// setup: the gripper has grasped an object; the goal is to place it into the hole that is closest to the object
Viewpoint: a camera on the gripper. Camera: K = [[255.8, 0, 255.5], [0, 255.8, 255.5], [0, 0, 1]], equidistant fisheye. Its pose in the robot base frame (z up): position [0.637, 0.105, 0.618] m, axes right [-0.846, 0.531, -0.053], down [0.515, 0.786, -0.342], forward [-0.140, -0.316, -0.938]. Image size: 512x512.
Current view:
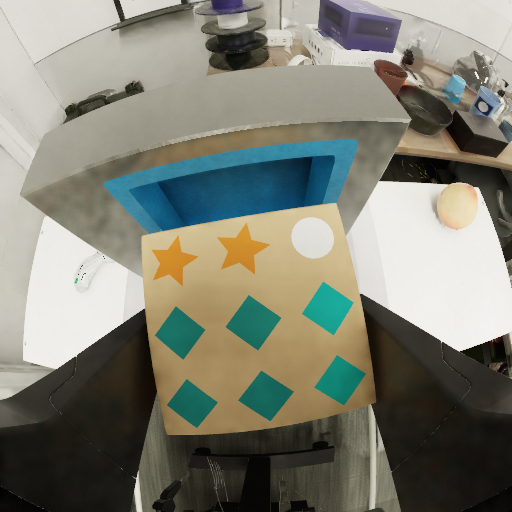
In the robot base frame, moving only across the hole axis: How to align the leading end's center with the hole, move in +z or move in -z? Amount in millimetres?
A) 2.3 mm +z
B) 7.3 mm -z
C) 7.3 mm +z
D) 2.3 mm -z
C

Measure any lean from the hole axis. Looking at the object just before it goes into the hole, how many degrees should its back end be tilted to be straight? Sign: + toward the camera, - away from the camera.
+5°

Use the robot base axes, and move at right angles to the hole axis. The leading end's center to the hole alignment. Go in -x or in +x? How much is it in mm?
-x, 0.3 mm

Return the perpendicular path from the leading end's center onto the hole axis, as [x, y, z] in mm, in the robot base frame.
[-0.3, 0.1, 7.3]

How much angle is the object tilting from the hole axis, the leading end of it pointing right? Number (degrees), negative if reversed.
-1

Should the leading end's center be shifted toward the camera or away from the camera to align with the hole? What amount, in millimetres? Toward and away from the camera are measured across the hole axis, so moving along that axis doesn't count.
Toward, 7.3 mm

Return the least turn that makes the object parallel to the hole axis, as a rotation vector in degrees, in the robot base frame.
[5, -2, -1]

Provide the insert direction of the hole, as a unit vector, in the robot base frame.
[-0.41, -0.91, 0.00]
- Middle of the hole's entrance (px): (241, 219)
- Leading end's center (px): (244, 245)
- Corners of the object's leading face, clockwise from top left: (139, 232), (337, 199), (306, 253), (191, 271)
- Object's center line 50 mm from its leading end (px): (265, 378)
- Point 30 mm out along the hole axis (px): (252, 300)
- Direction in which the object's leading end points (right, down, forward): [-0.16, -0.95, 0.26]

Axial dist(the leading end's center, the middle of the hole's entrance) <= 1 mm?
No
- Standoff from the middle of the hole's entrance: 7.1 mm
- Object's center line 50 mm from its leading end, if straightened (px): (263, 380)
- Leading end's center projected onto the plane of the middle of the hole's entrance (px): (242, 228)
